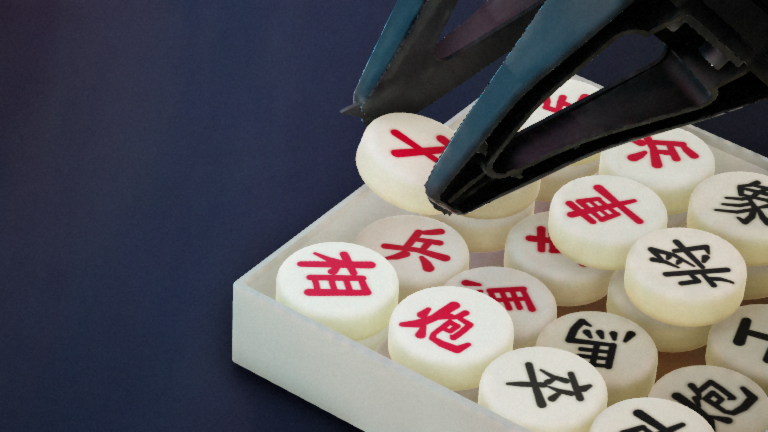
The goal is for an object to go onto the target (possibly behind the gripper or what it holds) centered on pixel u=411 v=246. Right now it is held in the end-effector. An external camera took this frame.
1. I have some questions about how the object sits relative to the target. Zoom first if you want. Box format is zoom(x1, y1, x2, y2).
zoom(320, 110, 580, 370)
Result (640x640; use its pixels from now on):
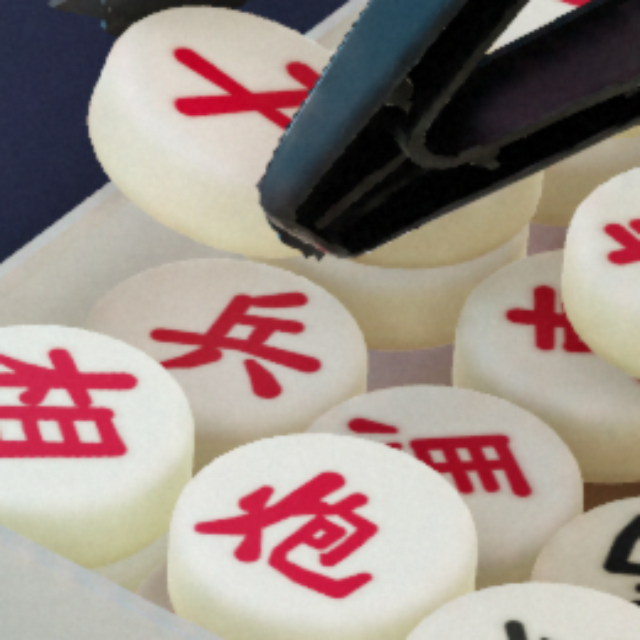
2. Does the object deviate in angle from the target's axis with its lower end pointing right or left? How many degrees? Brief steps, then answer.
Lower end at (221, 169)
10 mm back along its center line: (258, 84)
If it were straight, that would be at (226, 78)
The difference has a component of 31.8 px right
At about 11.2 px/mm, that's 31.8 / 11.2 = 2.8 mm
Its rear end leans asin(2.8 / 10) = 16° that way, so its lower end points left
Final answer: left, 16°
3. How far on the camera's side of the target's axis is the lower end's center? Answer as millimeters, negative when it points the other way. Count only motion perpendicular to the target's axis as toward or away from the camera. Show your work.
Lower end at (221, 169), target at (224, 336)
Gap along the axis ≈ 17.2 mm
Pushed straight on, it lands at (212, 320)
Its miss has a component of 15.4 px away from the camera
Scale that way ≈ 6.64 px/mm
Offset = 15.4 / 6.64 = 2.3 mm
Final answer: -2.3
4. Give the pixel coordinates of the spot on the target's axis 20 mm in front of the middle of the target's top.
(235, 159)
